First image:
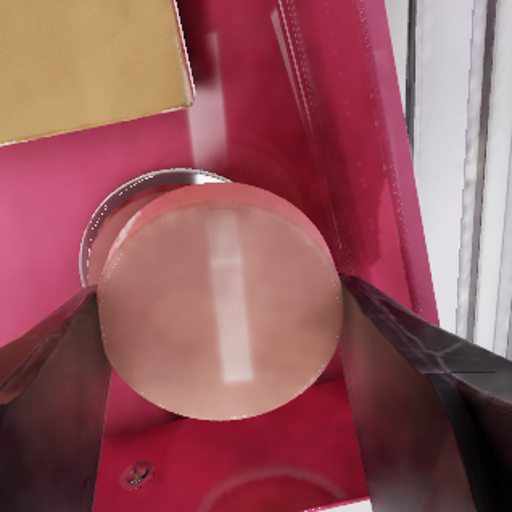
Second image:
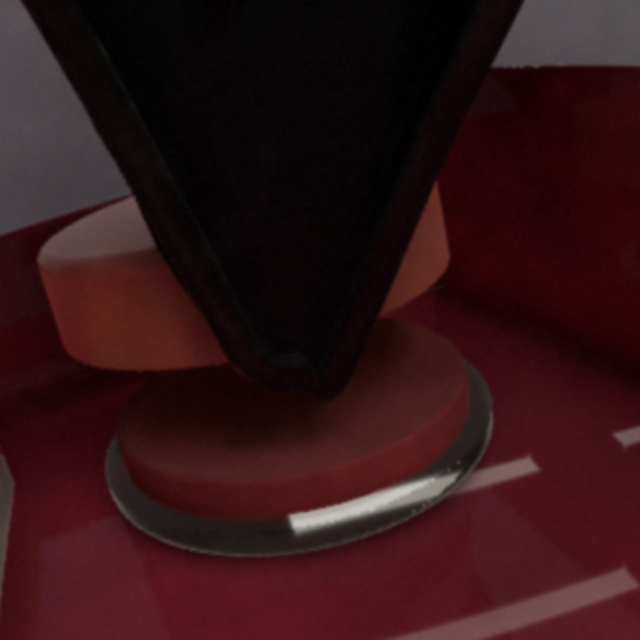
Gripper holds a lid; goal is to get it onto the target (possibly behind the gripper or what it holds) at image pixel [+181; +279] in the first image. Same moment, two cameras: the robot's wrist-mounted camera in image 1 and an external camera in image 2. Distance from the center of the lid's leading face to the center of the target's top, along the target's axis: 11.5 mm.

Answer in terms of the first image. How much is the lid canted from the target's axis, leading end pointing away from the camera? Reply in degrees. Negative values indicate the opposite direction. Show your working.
If it were straight, the lid would be seen about 28° from end-on
It's seen about 27° from end-on
Its rear end leans 28 - 27 = 1° towards the camera, so its leading end points away from the camera
Answer: 1

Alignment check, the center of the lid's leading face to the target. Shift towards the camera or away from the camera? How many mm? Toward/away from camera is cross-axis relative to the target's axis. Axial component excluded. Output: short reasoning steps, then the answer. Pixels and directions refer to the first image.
The first image: leading end at (220, 293), target at (181, 279)
The second image: leading end at (252, 283), target at (286, 379)
Let g be the gap along the axis, d the offset away from the first image's camera, and s the offset to the right in the first image
s ≈ 9.7 mm
In the first image it looks 2.4 mm out along the axis: 0.45 g + 0.89 d - 0.06 s = 2.4
In the second image it looks 14.5 mm out along the axis: 0.91 g - 0.03 d + 0.4 s = 14.5
Solving: g = 11.6 mm, d = -2.5 mm
Answer: 2.5 mm away

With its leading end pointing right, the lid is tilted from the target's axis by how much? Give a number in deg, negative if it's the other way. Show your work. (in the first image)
Leading end at (220, 293)
10 mm back along its center line: (220, 313)
If it were straight, that would be at (220, 314)
The difference has a component of 0.4 px left
At about 4.43 px/mm, that's 0.4 / 4.43 = 0.1 mm
Its rear end leans asin(0.1 / 10) = 1° that way, so its leading end points right
Answer: 1
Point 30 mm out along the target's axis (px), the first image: (175, 342)
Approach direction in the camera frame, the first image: [-0.02, -0.42, 0.91]
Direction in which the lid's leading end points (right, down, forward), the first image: [-0.02, -0.40, 0.91]
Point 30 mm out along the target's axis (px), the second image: (238, 161)
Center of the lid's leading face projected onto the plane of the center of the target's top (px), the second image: (268, 356)
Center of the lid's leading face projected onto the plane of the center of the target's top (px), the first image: (219, 272)

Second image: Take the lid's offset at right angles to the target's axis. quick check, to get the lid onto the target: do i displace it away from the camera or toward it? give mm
toward the camera, 9.8 mm

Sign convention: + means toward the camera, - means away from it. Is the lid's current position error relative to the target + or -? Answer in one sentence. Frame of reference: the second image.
The error is -.
